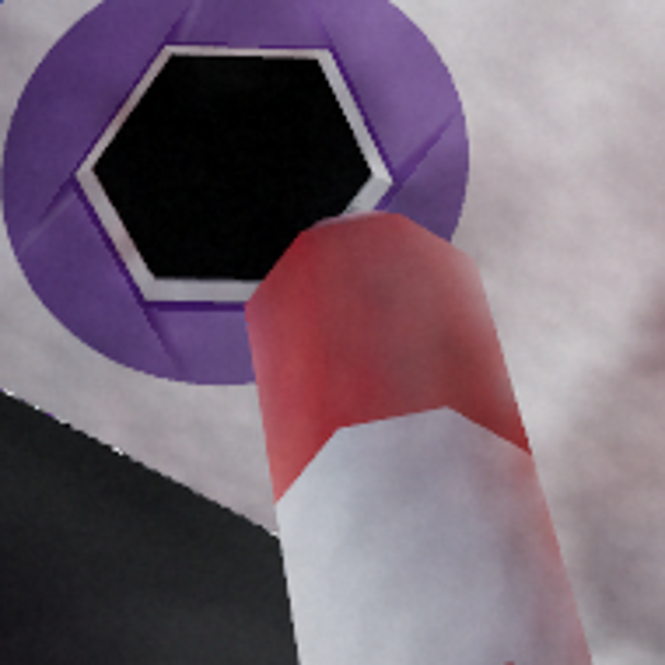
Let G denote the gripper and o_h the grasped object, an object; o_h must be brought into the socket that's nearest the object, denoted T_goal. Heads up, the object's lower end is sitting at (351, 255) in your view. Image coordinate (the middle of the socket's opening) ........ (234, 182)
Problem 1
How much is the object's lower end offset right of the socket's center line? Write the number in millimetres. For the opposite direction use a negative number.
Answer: 6.6
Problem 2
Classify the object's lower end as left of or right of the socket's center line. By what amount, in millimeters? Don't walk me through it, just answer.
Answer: right, 6.6 mm
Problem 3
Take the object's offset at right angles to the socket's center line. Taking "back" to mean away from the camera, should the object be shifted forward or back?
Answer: forward
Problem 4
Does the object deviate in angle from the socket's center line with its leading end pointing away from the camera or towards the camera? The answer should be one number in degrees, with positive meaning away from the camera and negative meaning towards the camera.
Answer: -1
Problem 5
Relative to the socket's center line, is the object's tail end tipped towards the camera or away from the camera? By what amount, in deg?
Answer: away, 1 deg
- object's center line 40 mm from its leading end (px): (428, 603)
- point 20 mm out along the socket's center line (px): (266, 325)
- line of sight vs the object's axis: 31 deg
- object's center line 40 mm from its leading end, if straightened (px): (444, 588)
